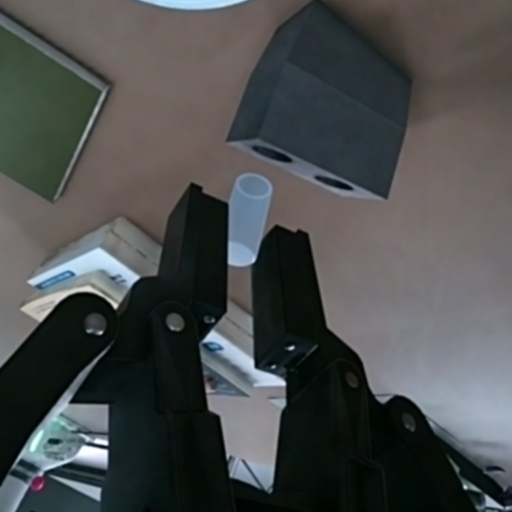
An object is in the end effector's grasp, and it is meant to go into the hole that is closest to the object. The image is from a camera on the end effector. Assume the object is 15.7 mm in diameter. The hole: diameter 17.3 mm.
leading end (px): (253, 186)
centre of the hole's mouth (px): (272, 154)
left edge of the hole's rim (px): (251, 147)
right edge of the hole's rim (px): (292, 161)

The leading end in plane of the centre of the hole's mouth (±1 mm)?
no
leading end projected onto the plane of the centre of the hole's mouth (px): (264, 155)

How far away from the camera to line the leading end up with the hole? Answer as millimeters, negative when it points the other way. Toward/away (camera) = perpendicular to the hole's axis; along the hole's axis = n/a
-6.6

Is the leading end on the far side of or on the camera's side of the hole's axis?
far side

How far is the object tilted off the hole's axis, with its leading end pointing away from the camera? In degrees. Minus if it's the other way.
32

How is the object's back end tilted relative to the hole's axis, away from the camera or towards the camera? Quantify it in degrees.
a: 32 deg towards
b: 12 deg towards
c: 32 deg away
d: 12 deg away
a

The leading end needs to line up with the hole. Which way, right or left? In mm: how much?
right, 2.7 mm

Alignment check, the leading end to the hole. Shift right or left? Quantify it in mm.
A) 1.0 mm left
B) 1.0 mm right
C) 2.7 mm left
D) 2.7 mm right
D
